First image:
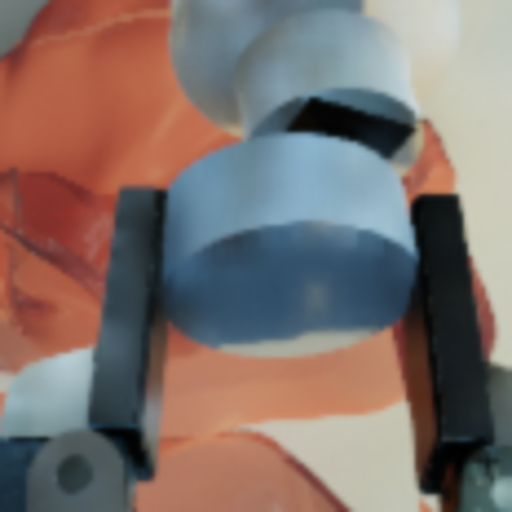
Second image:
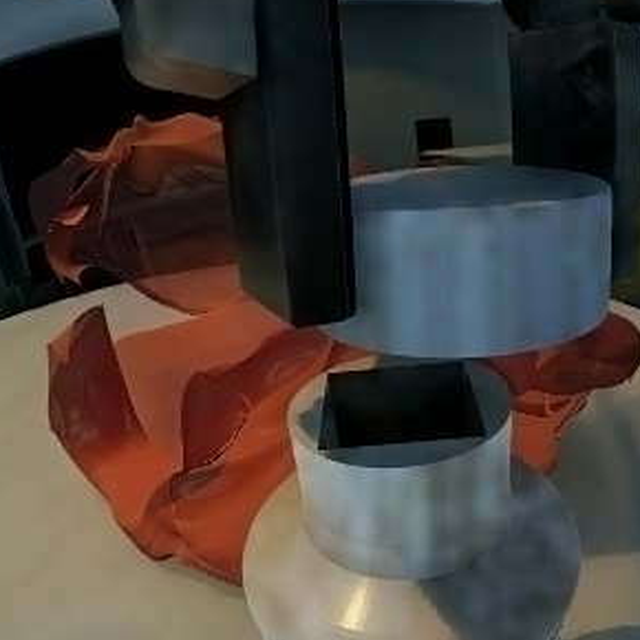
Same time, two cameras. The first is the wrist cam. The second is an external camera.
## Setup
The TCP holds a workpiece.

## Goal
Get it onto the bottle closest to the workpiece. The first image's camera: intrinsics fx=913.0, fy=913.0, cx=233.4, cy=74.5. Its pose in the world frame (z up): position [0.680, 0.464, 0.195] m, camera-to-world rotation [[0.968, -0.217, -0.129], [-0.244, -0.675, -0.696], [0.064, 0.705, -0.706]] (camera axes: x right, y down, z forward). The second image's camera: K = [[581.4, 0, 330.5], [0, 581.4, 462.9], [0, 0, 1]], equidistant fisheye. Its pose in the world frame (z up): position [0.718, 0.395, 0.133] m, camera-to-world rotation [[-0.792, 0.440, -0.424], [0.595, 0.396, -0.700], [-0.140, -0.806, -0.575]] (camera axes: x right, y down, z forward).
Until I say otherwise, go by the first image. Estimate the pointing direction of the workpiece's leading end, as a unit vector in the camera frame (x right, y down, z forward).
[-0.06, -0.72, 0.69]
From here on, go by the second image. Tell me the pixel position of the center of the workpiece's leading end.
(460, 296)
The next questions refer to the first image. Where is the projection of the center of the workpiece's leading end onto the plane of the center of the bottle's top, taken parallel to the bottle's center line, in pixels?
(274, 151)
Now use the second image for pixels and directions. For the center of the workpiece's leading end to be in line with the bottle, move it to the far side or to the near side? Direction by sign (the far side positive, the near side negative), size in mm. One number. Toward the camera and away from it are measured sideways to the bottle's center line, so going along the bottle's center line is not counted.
-4.8
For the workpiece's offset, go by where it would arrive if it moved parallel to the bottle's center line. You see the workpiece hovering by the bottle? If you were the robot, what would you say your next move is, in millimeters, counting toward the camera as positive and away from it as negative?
+4.8 mm
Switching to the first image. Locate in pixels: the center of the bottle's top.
(334, 150)
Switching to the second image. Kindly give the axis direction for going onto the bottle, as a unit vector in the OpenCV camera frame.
[0.14, 0.81, 0.58]
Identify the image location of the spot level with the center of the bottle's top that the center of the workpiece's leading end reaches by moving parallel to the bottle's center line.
(463, 381)
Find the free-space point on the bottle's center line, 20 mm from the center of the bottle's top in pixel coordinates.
(384, 260)
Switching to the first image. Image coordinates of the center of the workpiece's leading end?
(282, 212)
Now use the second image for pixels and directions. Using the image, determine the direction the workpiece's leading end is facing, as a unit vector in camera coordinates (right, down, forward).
[0.14, 0.82, 0.56]
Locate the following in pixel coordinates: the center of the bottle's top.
(398, 400)
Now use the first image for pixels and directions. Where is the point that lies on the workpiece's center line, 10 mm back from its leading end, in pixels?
(288, 265)
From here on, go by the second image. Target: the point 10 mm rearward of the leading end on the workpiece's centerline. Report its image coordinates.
(455, 223)
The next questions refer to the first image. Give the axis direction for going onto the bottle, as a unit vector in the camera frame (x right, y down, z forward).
[-0.06, -0.71, 0.71]
